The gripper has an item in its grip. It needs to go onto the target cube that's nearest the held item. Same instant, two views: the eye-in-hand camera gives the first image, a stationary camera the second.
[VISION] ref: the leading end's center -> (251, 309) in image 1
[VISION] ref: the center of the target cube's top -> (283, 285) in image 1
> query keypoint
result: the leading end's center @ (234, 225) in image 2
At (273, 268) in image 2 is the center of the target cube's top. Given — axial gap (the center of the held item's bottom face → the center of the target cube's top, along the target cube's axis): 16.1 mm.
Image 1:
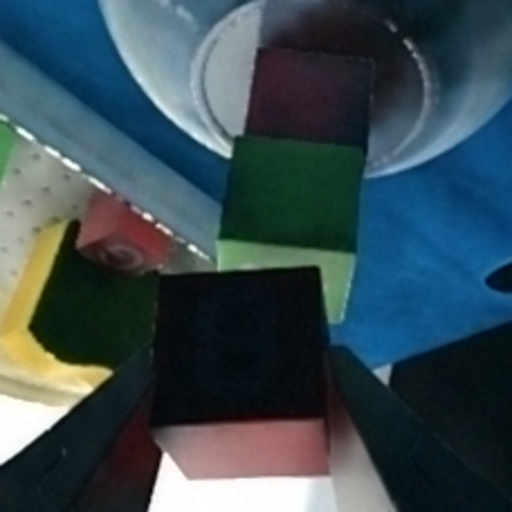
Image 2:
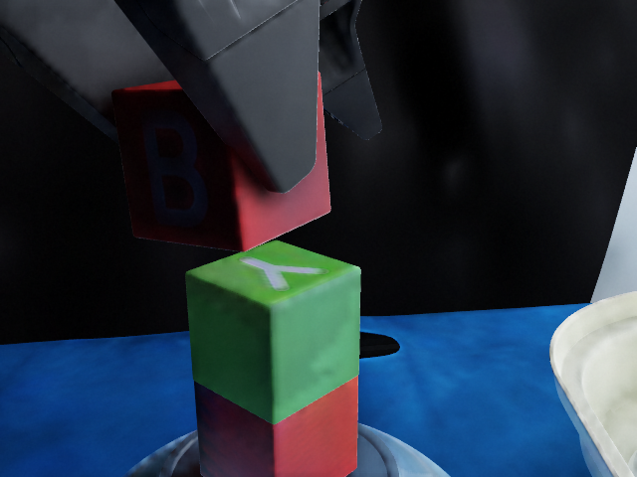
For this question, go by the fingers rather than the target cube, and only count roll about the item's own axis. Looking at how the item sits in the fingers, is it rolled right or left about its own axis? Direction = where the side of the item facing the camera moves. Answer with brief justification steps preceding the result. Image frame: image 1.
Across its leading end, its midline runs from (177, 313) to (326, 305)
Square in the fingers, that would run from (175, 308) to (326, 311)
So it's rolled about 8° left
Final answer: left
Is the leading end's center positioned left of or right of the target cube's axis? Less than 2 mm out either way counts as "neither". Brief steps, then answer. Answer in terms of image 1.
Leading end at (251, 309), target cube at (283, 285)
Gap along the axis ≈ 16.1 mm
Pushed straight on, it lands at (260, 242)
Its miss has a component of 28.0 px left
Scale that way ≈ 4.69 px/mm
Offset = 28.0 / 4.69 = 6.0 mm
Final answer: left
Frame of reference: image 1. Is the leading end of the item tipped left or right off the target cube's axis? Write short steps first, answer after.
Leading end at (251, 309)
20 mm back along its center line: (248, 404)
If it were straight, that would be at (238, 403)
The difference has a component of 10.0 px right
At about 5.48 px/mm, that's 10.0 / 5.48 = 1.8 mm
Its tail end leans asin(1.8 / 20) = 5° that way, so its leading end points left
Final answer: left
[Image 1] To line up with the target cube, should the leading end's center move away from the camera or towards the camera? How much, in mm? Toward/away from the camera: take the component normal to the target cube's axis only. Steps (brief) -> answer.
Image 1: leading end at (251, 309), target cube at (283, 285)
Image 2: leading end at (234, 225), target cube at (273, 268)
Let g be the gap along the axis, d the offset away from image 1's camera, and s the offset to the right in image 1
s ≈ -6.0 mm
In image 1 it looks 5.4 mm out along the axis: 0.85 g + 0.53 d + 0.01 s = 5.4
In image 2 it looks -7.8 mm across the axis (right is positive): 0.76 d - 0.65 s = -7.8
Solving: g = 16.0 mm, d = -15.4 mm
Final answer: 15.4 mm away
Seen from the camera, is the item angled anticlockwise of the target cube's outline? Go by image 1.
Yes
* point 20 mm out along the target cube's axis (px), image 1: (273, 366)
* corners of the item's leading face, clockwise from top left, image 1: (157, 272), (320, 262), (331, 341), (194, 348)
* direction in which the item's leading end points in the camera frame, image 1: [0.00, -0.89, 0.46]
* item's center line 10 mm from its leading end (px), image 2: (229, 178)
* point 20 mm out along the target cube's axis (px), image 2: (271, 186)
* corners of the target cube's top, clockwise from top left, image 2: (183, 271), (275, 238), (362, 266), (271, 307)
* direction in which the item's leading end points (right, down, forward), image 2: [0.08, 0.96, 0.29]
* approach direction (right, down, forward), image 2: [0.01, 0.94, 0.34]
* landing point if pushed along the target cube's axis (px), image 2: (237, 295)
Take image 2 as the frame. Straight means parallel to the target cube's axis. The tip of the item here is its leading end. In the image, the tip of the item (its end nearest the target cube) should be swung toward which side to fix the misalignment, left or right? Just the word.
left
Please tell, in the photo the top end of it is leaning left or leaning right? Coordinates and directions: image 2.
left
